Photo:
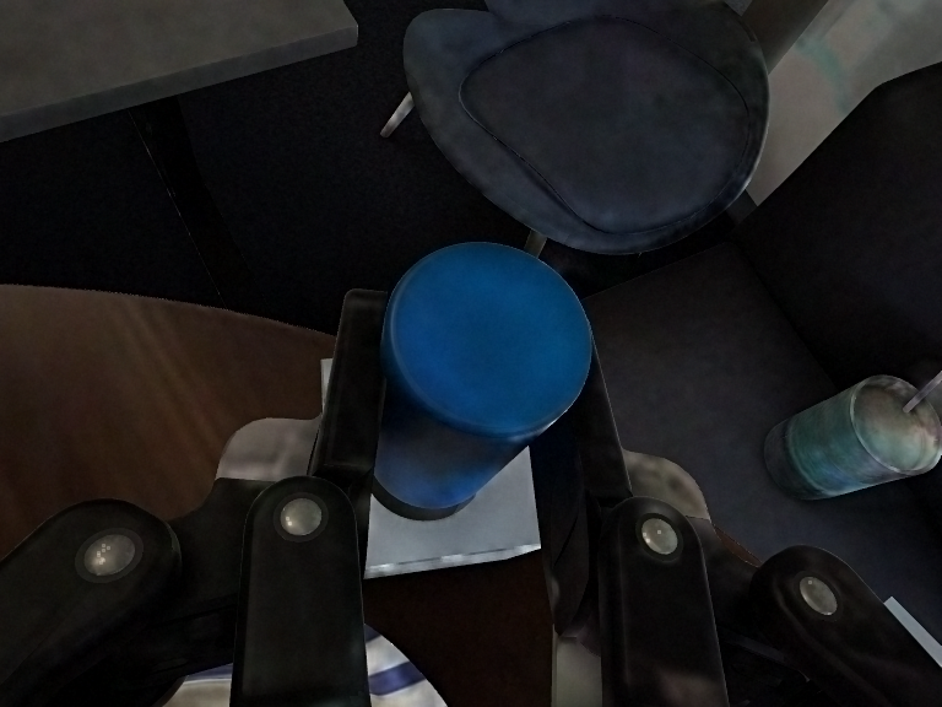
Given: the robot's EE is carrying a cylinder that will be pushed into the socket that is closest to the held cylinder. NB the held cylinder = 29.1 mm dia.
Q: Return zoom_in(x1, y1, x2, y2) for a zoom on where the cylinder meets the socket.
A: zoom_in(250, 290, 600, 640)
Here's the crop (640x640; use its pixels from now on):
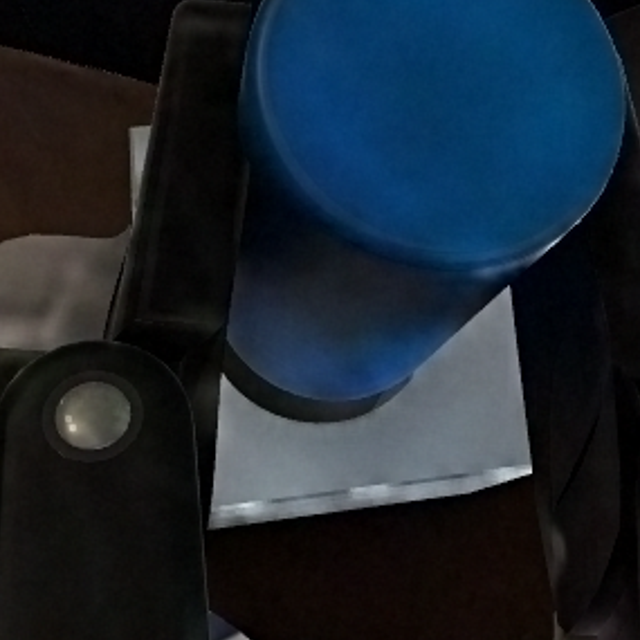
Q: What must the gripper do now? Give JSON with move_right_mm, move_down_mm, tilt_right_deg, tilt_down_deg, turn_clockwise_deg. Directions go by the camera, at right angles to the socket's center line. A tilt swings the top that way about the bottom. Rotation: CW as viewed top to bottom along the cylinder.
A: {"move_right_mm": 1.3, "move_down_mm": -2.1, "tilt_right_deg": 0, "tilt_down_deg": 1, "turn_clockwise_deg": 0}
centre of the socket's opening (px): (319, 302)
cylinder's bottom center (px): (332, 278)
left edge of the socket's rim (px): (199, 296)
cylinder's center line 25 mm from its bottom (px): (366, 216)
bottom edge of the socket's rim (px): (316, 423)
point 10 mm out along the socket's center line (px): (329, 284)
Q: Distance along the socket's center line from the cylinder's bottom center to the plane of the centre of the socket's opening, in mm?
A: Hard to tell when looking along the axis: probably 16 to 33 mm. A look from the side would settle it.
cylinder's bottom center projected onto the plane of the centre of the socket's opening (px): (309, 317)
